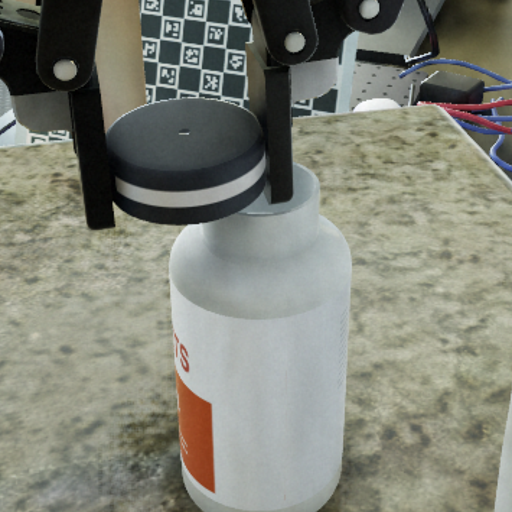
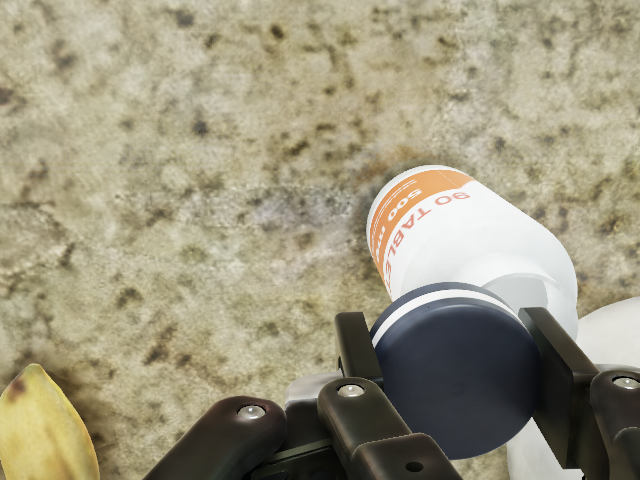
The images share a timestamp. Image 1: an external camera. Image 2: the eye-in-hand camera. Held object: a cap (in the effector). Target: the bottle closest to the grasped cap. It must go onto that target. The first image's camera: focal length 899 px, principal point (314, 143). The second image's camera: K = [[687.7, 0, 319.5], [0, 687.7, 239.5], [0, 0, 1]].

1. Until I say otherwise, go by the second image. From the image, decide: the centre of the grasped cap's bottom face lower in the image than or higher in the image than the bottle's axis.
Lower

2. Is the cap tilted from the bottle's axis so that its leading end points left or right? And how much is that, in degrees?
Right, 2 degrees

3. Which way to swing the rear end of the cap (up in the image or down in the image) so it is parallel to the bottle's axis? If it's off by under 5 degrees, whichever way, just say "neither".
neither
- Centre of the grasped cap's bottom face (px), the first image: (188, 181)
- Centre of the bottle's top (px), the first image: (260, 184)
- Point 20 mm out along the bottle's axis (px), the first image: (260, 116)
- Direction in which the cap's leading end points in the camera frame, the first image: [0.00, 0.87, 0.49]
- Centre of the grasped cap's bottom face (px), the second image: (444, 357)
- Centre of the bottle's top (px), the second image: (516, 332)
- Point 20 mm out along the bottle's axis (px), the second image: (546, 368)
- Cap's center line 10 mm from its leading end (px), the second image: (453, 377)
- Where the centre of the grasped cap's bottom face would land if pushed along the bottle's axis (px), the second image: (439, 347)
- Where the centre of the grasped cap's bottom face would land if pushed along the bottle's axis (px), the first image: (189, 200)
